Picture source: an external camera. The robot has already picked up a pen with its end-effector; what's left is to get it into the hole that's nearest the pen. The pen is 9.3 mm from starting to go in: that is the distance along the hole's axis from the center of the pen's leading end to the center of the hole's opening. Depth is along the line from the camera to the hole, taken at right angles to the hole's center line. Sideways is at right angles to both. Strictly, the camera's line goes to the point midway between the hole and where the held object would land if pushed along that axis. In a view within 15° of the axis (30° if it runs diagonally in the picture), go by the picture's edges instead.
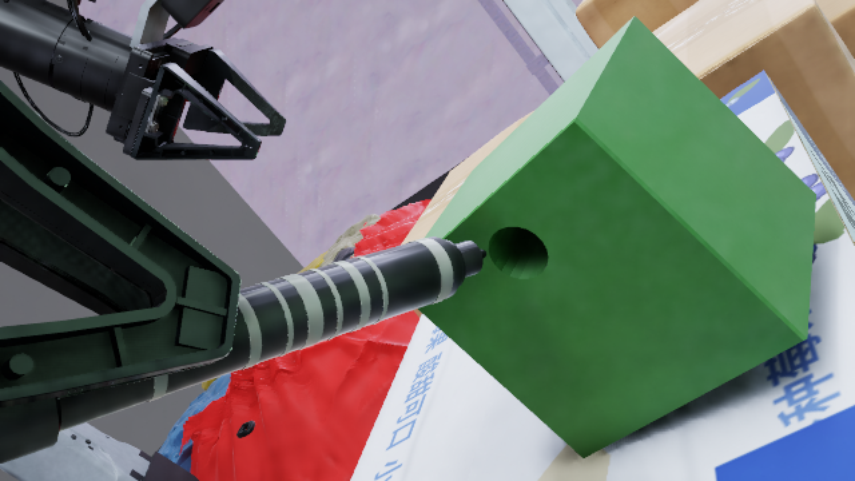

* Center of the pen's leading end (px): (485, 252)
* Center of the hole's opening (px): (518, 253)
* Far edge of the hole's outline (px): (505, 274)
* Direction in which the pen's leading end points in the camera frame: [0.74, -0.21, 0.64]
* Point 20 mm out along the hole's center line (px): (488, 307)
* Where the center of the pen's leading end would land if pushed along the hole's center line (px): (499, 229)

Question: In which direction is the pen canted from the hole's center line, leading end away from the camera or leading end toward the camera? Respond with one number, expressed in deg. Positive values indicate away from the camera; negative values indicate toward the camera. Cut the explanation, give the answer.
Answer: +1

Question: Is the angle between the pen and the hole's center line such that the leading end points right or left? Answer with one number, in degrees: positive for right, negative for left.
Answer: +29

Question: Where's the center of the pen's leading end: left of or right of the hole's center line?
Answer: Left

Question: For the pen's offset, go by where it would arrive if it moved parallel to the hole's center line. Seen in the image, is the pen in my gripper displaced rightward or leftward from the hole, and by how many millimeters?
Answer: Leftward, 6 mm

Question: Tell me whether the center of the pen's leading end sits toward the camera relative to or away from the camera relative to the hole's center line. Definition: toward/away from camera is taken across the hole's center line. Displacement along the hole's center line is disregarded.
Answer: Toward

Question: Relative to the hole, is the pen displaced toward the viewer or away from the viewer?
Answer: Toward the viewer
